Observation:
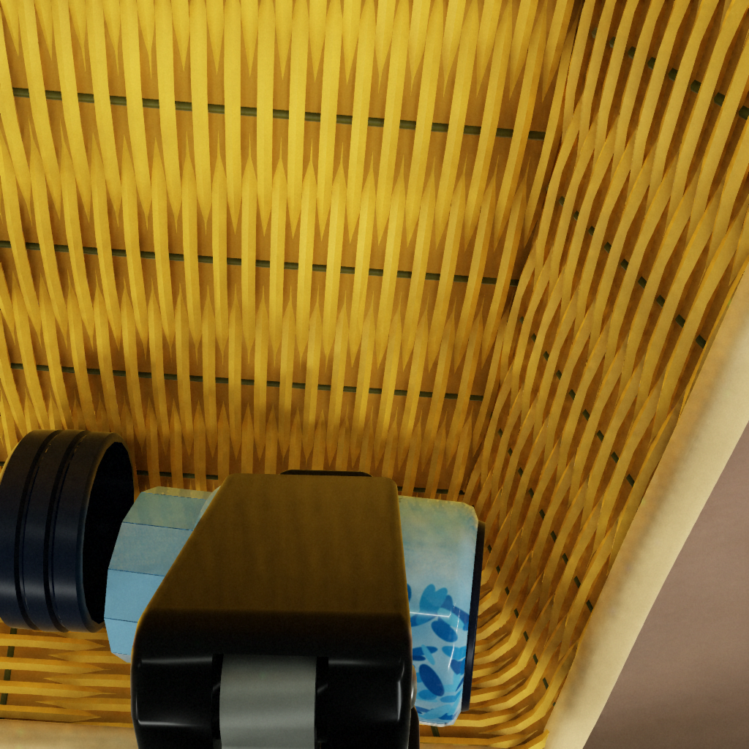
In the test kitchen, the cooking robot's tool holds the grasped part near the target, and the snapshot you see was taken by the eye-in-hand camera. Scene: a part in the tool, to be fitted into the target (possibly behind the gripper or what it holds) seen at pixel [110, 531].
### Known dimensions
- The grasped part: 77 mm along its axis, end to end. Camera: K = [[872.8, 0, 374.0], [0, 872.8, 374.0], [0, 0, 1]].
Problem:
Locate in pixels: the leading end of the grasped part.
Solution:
(143, 572)
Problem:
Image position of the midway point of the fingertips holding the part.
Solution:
(326, 568)
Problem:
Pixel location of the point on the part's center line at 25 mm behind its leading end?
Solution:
(247, 585)
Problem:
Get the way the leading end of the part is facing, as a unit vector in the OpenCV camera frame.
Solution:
[-0.99, -0.09, 0.14]
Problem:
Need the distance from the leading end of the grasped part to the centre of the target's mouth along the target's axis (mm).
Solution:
7.9 mm
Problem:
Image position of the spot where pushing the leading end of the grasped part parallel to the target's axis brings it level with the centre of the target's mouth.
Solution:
(108, 570)
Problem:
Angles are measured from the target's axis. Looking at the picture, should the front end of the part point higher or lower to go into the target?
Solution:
lower
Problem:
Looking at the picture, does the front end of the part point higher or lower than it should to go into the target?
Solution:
higher
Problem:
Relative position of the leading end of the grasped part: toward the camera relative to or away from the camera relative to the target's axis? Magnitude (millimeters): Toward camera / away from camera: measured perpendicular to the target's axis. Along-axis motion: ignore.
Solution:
Away, 2.0 mm
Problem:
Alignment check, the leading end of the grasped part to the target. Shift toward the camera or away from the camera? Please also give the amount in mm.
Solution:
Toward, 2.0 mm
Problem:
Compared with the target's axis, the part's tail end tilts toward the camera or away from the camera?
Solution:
Toward
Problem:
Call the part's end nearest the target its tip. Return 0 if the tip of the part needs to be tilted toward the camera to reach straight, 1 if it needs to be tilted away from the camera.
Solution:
0
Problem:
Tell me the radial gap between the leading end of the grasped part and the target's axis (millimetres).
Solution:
9.1 mm
